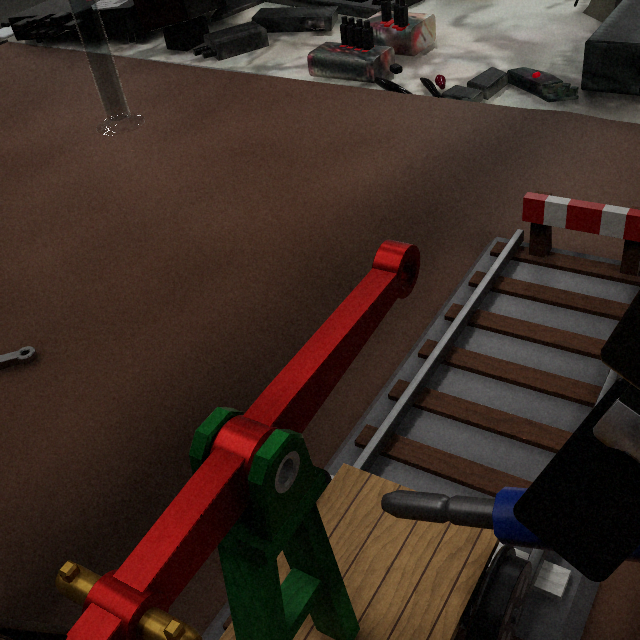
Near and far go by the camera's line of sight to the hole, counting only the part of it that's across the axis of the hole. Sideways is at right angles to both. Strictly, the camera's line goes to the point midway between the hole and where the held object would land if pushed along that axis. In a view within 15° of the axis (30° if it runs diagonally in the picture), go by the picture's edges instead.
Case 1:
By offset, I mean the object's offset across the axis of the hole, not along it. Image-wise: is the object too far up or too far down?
Too far up
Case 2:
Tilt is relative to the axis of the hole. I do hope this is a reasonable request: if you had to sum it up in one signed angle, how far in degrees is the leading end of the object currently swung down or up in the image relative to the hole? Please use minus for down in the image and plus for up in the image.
-13°
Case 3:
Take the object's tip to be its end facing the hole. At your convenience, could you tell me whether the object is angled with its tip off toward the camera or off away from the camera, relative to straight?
Away
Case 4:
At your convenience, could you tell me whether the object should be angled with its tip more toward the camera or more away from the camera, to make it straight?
Toward
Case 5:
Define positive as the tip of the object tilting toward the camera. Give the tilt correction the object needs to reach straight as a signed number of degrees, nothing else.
13
